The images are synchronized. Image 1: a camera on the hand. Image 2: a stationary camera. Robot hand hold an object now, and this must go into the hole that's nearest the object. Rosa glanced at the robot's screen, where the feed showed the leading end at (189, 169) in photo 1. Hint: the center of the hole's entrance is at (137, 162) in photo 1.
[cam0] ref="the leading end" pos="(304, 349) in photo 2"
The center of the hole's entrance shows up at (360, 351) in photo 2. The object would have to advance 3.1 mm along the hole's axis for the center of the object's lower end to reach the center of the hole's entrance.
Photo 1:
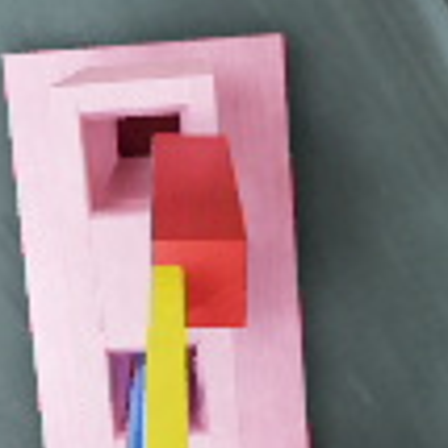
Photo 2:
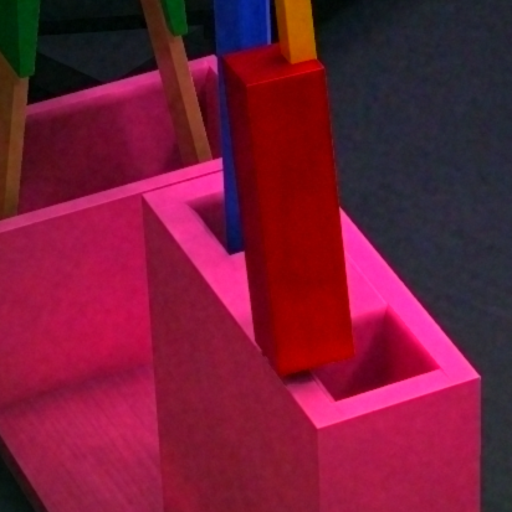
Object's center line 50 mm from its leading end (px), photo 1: (196, 260)
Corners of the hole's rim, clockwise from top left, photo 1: (79, 114), (186, 105), (194, 210), (89, 218)
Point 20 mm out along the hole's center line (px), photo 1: (133, 176)
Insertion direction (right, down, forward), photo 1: [-0.03, -0.17, 0.98]
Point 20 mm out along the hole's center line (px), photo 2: (358, 267)
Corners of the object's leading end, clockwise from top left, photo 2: (254, 341), (329, 323), (355, 357), (280, 377)
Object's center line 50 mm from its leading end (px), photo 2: (277, 111)
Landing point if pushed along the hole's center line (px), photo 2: (305, 362)
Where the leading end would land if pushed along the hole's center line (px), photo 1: (189, 167)
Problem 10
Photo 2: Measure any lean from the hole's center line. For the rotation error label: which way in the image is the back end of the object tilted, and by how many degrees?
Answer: Left, 4°
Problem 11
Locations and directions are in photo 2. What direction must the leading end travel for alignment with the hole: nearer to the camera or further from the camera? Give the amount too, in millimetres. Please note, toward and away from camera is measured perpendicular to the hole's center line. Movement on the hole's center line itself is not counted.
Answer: Further, 2.7 mm
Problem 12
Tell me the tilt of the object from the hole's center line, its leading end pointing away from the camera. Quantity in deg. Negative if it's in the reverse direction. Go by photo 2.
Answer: -9
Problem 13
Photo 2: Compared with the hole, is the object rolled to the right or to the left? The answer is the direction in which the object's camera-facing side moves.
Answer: Left
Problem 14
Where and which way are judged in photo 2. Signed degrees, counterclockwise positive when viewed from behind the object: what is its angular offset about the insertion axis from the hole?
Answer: -5
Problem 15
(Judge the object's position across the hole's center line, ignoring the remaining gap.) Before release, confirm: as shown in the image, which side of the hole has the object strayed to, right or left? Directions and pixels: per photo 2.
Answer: Left
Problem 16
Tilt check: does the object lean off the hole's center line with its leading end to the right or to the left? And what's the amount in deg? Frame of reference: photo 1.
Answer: Left, 1°
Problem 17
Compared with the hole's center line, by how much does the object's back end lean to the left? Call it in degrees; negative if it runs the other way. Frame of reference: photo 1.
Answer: -1
